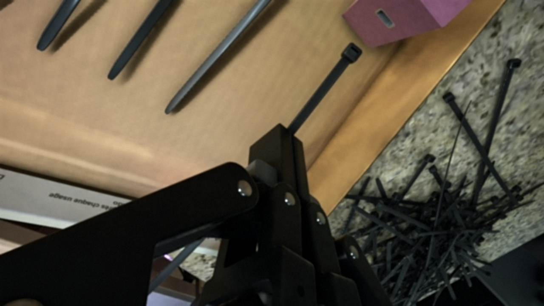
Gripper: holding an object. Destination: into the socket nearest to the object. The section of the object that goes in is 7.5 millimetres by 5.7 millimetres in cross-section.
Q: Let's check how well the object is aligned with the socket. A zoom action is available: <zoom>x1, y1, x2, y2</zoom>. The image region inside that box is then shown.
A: <zoom>280, 0, 410, 130</zoom>
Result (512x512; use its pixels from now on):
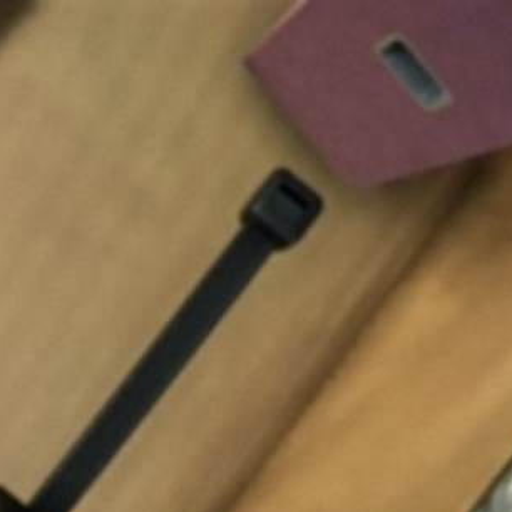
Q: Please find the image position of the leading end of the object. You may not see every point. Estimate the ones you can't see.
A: [300, 185]
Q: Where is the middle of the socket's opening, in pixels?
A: [412, 73]
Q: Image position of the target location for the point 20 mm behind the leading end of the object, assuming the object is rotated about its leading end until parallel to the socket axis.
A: [171, 315]
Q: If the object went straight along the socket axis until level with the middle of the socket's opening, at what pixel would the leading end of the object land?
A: [416, 68]
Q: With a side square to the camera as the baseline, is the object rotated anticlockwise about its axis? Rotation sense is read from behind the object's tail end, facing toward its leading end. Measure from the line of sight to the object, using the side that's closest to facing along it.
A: no
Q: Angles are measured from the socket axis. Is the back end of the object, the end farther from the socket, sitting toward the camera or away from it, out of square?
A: Toward the camera
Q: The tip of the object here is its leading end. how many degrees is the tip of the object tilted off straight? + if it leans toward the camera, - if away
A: -4°
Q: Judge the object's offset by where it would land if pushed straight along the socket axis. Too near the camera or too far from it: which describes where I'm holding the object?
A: Too near the camera.
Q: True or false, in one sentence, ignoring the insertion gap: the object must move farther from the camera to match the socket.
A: True, it must move farther from the camera.
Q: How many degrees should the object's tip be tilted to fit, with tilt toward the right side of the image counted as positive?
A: 5°
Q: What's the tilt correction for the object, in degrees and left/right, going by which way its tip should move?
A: 5° right
